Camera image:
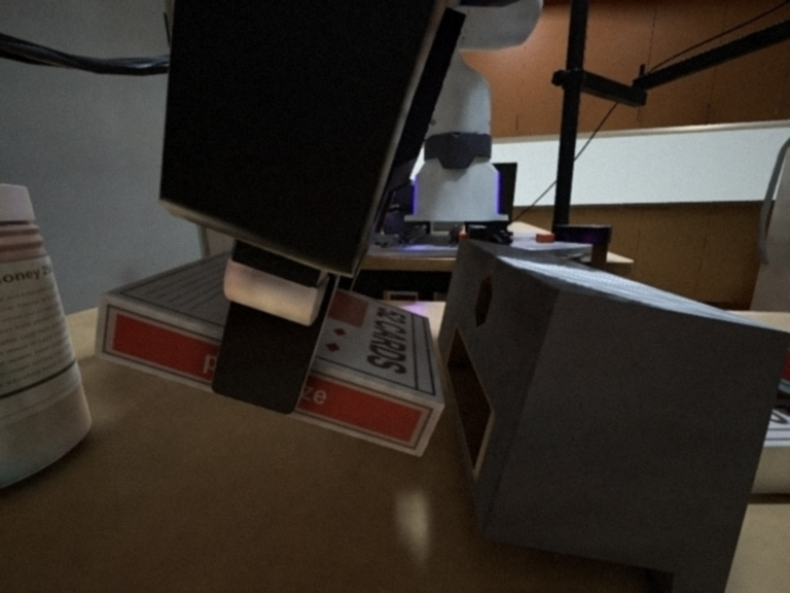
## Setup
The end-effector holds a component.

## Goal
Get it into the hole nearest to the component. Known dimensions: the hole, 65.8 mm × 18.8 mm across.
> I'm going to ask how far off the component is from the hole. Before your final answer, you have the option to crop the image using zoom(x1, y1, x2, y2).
zoom(80, 163, 510, 593)
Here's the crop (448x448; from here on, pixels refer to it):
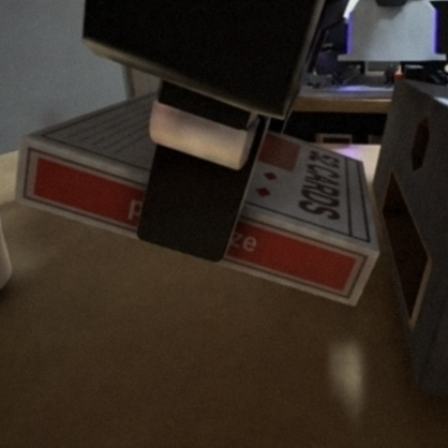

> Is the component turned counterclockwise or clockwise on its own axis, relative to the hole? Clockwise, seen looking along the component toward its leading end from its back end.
Clockwise

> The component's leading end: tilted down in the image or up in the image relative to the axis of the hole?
Down

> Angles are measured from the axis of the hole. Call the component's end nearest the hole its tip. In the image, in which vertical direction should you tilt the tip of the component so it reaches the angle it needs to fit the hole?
Up

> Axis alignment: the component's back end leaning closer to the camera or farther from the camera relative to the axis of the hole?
Closer

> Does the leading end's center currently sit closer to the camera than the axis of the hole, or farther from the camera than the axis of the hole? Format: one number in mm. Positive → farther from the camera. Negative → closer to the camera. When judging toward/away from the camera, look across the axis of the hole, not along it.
+2

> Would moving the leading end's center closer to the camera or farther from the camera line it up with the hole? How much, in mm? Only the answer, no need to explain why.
Closer, 2 mm

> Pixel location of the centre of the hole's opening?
[398, 227]

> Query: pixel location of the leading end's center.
[360, 217]

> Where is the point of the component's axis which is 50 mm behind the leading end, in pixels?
[219, 171]

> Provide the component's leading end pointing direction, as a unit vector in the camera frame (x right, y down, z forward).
[0.94, 0.32, 0.07]

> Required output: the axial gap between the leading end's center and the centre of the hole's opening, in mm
13 mm

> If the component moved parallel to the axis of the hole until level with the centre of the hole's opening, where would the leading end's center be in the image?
[397, 224]

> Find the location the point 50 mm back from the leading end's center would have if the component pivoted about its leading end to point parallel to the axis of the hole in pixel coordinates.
[216, 191]
